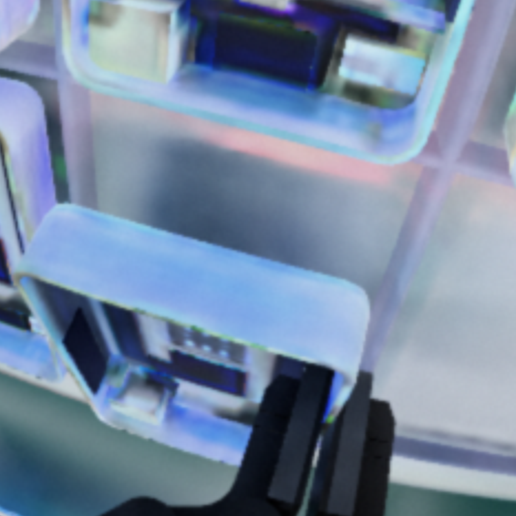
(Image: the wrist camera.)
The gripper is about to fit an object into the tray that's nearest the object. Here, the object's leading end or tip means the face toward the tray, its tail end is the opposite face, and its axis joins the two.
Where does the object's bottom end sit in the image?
(209, 345)
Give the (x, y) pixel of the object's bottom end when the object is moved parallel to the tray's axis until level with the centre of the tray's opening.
(221, 313)
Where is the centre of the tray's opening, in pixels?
(224, 305)
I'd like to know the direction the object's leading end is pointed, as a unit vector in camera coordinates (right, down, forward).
[0.24, -0.74, 0.62]
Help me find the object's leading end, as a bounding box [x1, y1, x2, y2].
[50, 191, 375, 430]
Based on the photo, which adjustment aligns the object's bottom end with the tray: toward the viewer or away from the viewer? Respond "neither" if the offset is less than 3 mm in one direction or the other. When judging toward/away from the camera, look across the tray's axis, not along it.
toward
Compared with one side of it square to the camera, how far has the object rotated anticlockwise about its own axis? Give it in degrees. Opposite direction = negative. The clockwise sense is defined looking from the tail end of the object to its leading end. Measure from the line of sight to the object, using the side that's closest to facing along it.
8
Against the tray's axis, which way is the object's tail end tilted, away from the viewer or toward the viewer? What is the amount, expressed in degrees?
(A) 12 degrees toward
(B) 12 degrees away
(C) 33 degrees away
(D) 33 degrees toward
B
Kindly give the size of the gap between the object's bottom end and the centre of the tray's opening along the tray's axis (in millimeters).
11.5 mm
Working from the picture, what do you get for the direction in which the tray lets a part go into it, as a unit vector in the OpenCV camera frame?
[0.20, -0.60, 0.78]
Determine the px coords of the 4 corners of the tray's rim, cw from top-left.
(68, 82), (439, 168), (330, 439), (105, 377)
